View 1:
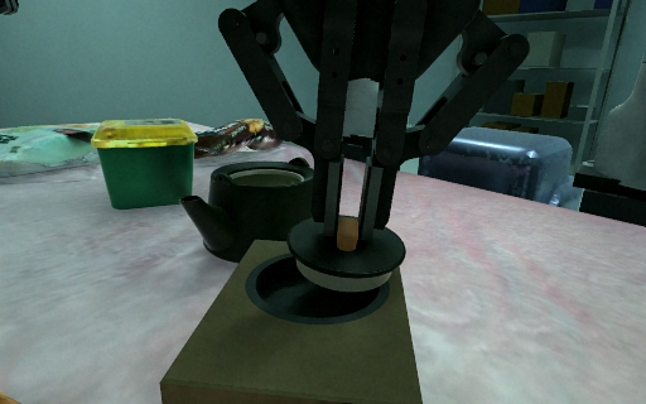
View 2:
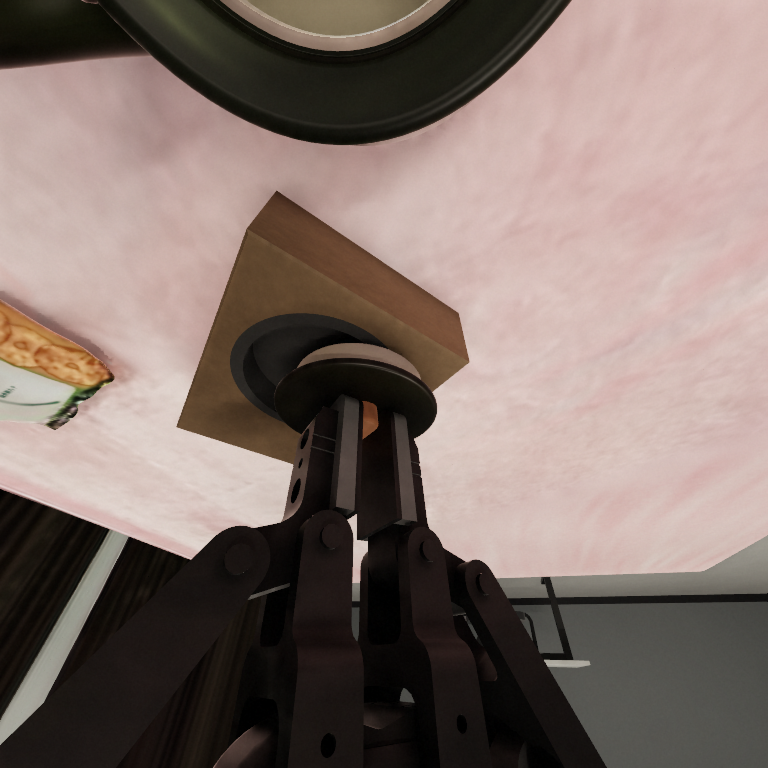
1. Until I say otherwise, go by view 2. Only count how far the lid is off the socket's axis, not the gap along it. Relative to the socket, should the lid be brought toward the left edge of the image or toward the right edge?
It should be brought toward the left edge.
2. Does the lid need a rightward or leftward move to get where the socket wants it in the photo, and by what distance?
Leftward, 16 mm
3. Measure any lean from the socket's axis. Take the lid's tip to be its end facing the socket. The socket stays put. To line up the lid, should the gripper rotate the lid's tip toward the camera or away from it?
Rotate the tip 6° away from the camera.
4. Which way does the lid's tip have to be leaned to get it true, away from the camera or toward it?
Away
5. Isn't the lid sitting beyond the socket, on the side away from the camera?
No
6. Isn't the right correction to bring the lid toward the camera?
No
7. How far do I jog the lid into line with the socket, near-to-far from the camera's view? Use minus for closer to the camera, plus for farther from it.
+8 mm
